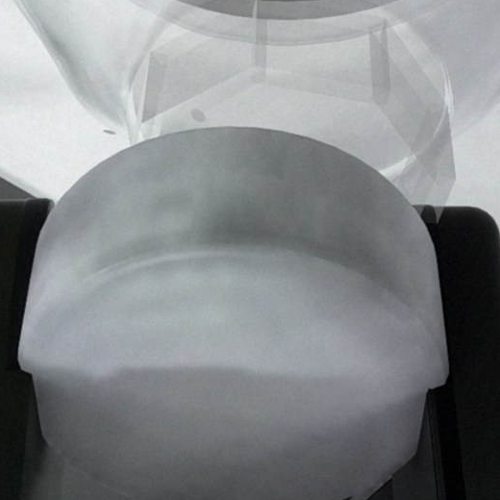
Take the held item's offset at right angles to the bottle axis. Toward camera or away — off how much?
6 mm away from the camera.

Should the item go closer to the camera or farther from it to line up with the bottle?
Closer

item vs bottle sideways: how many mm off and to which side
4 mm, left
